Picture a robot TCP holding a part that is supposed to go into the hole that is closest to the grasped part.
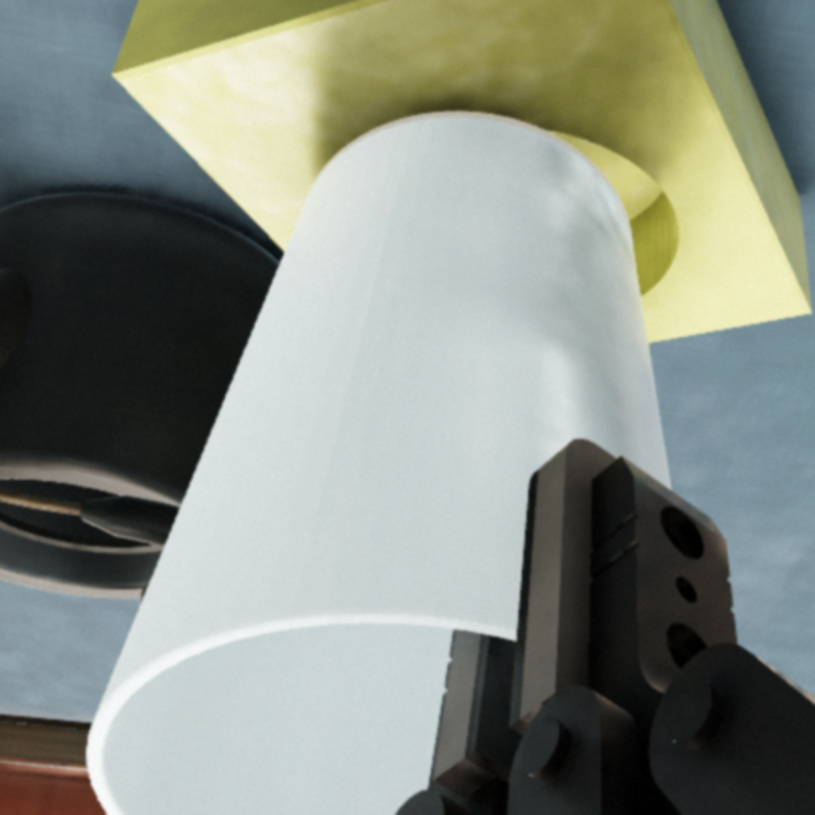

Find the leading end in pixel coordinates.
(466, 247)

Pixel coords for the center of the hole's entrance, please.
(511, 237)

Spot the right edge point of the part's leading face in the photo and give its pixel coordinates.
(631, 262)

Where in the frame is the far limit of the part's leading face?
(457, 365)

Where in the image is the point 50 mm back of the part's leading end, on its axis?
(443, 451)

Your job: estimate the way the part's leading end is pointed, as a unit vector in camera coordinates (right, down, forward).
[0.01, -0.60, 0.80]

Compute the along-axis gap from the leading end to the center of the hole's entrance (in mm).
9.5 mm

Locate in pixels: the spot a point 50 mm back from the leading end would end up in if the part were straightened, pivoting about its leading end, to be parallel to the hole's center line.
(440, 494)

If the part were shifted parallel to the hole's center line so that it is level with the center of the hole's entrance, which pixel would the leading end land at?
(470, 208)

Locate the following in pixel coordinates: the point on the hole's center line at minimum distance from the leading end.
(508, 276)

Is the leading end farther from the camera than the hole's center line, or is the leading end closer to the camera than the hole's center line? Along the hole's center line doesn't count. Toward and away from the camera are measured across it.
Closer

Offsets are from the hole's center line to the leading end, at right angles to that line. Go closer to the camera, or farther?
Farther.

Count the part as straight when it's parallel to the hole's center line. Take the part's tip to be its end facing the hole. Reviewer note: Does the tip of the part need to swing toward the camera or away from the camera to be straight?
The tip needs to swing 14° toward the camera.

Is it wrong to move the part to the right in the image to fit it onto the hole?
No

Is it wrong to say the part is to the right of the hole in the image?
Yes
